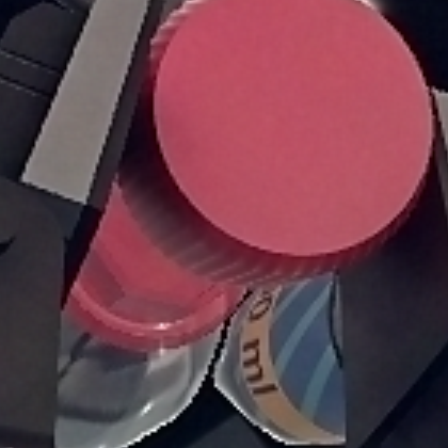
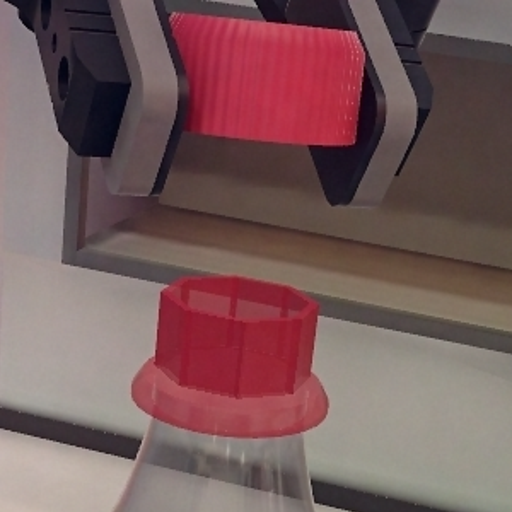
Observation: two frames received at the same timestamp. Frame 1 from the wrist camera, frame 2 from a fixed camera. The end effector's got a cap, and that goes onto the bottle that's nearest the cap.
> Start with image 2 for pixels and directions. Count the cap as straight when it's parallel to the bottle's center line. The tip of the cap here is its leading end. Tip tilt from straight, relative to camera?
6° toward the camera.

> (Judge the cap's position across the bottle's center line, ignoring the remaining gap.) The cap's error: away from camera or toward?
Toward the camera.

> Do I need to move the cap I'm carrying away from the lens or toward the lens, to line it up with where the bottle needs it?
I need to move it away from the lens.

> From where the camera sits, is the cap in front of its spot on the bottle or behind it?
in front
